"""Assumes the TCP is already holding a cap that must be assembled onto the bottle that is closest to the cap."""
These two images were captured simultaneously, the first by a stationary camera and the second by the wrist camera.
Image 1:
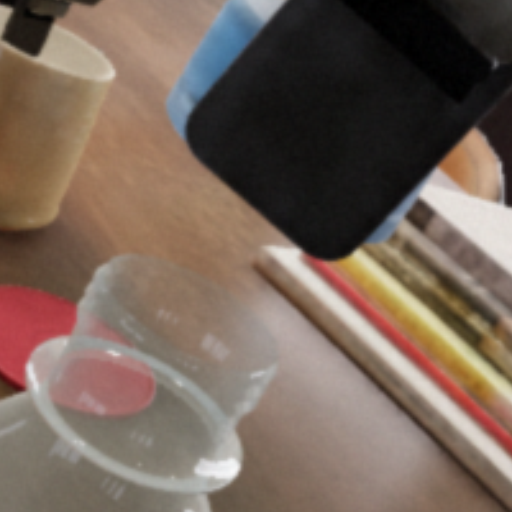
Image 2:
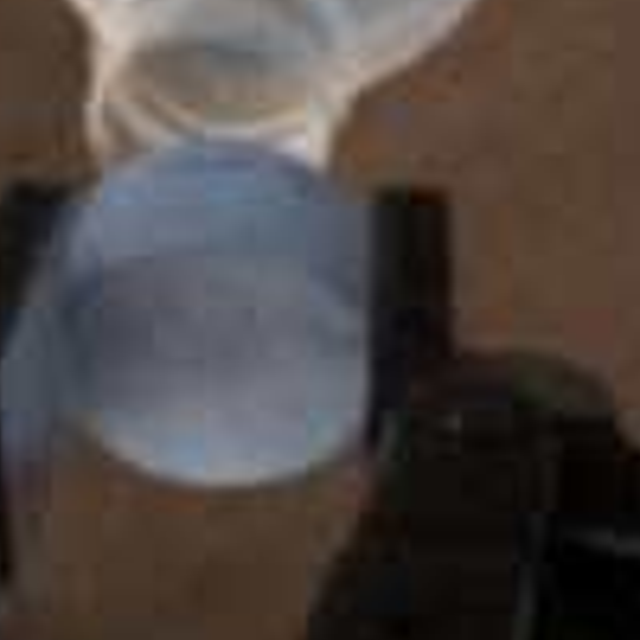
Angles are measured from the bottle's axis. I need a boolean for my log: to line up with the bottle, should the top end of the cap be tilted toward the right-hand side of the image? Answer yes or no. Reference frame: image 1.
no
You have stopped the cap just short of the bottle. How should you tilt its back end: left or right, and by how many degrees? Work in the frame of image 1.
Left, 2°
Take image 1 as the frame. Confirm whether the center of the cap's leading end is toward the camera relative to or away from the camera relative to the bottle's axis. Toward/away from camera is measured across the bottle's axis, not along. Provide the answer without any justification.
Toward
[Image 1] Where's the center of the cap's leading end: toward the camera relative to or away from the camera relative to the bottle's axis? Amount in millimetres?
Toward, 4.8 mm
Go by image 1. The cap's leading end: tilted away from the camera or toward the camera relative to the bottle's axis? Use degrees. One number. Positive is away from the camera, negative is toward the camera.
2
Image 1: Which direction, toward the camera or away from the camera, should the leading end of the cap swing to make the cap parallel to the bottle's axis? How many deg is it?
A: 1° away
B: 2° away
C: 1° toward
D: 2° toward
D
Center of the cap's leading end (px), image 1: (279, 166)
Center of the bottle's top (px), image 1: (191, 313)
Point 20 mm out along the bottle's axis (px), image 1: (266, 184)
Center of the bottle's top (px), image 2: (207, 134)
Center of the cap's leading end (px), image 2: (225, 269)
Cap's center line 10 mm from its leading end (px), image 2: (217, 333)
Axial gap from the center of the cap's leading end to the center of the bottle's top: 24.0 mm
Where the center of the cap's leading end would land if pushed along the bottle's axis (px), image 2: (250, 133)
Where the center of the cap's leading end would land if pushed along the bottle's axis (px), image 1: (185, 327)
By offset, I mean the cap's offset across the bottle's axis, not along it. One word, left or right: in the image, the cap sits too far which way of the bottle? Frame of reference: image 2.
right
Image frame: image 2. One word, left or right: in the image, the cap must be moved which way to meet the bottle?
left
